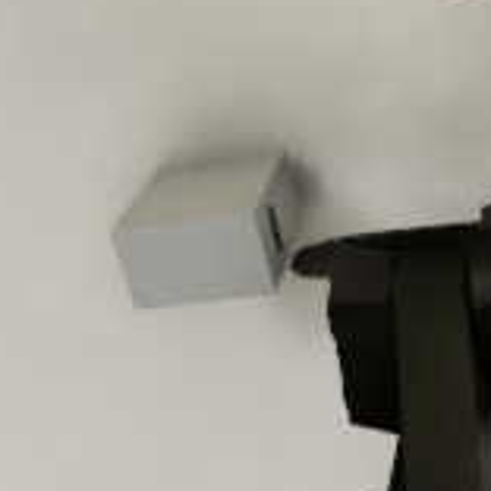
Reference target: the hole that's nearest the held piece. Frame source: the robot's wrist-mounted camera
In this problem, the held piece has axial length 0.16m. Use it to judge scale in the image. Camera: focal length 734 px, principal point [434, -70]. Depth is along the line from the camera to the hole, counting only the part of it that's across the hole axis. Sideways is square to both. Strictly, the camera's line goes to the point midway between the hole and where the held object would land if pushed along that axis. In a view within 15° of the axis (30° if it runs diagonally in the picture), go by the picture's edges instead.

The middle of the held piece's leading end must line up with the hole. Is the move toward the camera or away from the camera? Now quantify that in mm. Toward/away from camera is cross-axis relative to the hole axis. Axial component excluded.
Can't tell exactly from this view: somewhere between 13.0 mm toward and 2.0 mm toward. I'd look again from closer, or from another side.
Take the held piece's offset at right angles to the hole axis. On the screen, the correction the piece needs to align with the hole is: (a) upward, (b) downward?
(a) upward
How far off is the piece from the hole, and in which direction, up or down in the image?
9.3 mm down
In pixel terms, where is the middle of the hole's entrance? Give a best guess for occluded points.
[275, 229]
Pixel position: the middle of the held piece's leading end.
[291, 264]
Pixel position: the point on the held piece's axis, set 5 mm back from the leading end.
[309, 262]
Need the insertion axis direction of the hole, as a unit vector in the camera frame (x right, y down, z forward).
[-0.98, 0.16, 0.10]
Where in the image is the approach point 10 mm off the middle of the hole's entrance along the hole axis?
[311, 224]
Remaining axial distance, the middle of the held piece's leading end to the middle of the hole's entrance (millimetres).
2.5 mm
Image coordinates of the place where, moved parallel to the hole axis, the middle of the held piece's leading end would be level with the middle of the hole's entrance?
[282, 265]
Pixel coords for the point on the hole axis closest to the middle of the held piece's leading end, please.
[284, 227]
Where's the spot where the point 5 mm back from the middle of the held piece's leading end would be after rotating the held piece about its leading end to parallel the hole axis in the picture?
[309, 262]
